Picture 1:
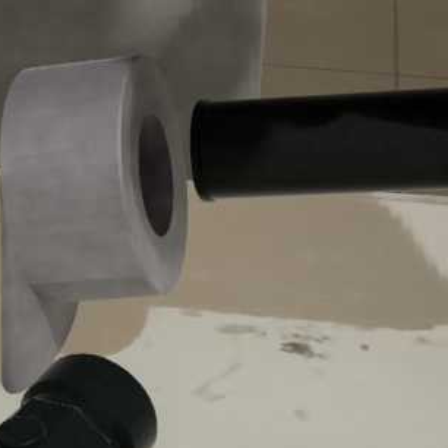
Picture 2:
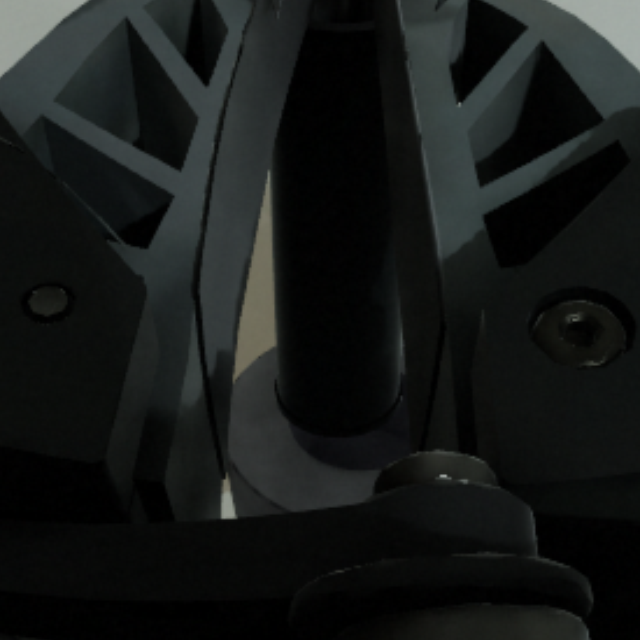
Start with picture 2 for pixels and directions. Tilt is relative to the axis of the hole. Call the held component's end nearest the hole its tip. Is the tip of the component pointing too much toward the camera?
Yes
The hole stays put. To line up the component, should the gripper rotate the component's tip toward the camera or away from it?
Rotate the tip 2° away from the camera.
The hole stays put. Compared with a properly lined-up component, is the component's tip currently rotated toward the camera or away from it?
The tip is rotated 2° toward the camera.
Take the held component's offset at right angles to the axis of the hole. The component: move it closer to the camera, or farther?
Farther
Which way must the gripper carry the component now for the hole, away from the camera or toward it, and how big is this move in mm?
Away from the camera, 2.6 mm.
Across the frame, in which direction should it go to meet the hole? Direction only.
right
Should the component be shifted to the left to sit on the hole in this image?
No
